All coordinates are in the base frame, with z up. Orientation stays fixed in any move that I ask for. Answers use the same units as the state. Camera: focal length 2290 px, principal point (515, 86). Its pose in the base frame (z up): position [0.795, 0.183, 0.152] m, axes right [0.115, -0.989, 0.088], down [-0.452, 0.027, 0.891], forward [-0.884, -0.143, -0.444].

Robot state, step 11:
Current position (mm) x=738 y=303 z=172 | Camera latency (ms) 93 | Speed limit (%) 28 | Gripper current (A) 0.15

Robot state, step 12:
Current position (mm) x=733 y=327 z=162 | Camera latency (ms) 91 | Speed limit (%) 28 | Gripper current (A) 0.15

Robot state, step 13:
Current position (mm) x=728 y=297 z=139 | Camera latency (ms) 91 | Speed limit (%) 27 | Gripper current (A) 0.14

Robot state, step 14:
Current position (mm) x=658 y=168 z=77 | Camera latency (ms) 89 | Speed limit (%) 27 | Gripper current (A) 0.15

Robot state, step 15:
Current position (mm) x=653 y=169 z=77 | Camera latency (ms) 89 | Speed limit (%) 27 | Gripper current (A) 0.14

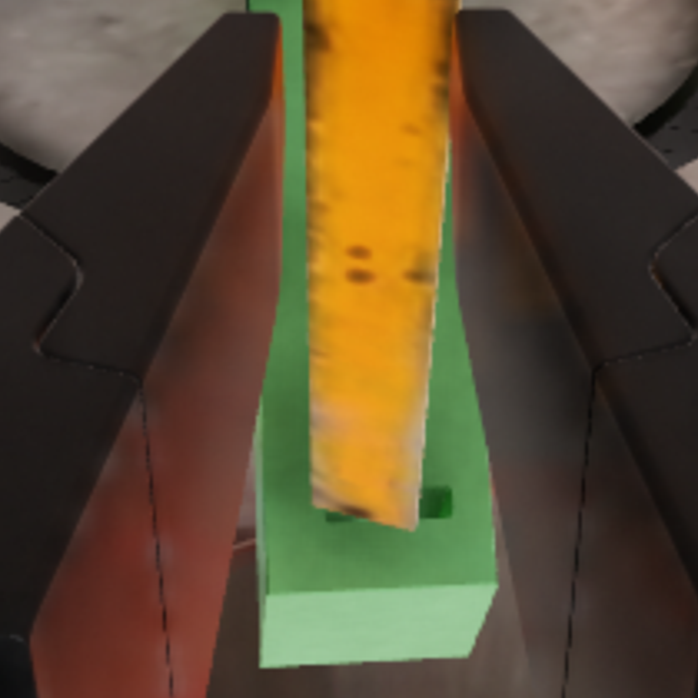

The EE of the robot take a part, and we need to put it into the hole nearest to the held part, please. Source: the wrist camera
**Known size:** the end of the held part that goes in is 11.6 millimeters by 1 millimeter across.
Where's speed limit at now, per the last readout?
27%

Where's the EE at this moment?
x=653 y=169 z=77

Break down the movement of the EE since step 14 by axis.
x=-5 y=1 z=0

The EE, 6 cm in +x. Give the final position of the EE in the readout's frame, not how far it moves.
x=713 y=169 z=77
